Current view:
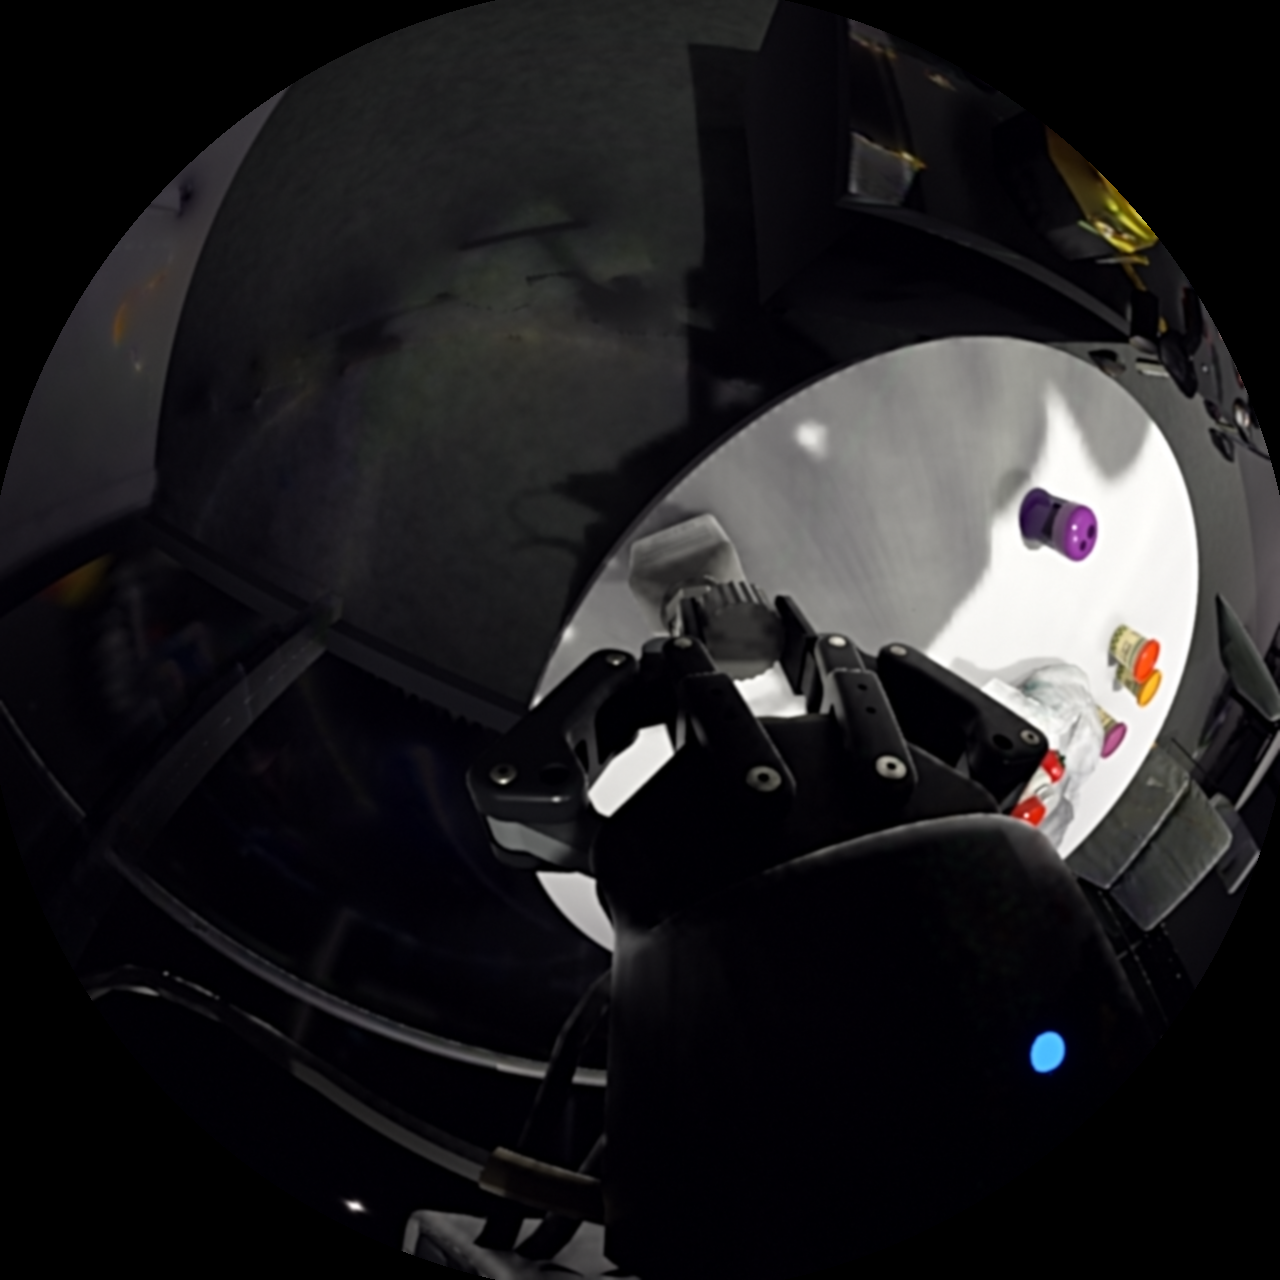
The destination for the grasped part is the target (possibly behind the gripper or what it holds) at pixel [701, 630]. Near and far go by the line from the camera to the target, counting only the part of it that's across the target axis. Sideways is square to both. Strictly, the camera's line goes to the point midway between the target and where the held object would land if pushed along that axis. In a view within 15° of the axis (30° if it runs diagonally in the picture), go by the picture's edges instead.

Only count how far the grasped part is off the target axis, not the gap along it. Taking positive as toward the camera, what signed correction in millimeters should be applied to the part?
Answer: -4 mm
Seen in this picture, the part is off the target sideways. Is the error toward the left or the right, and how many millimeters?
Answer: Toward the right, 13 mm
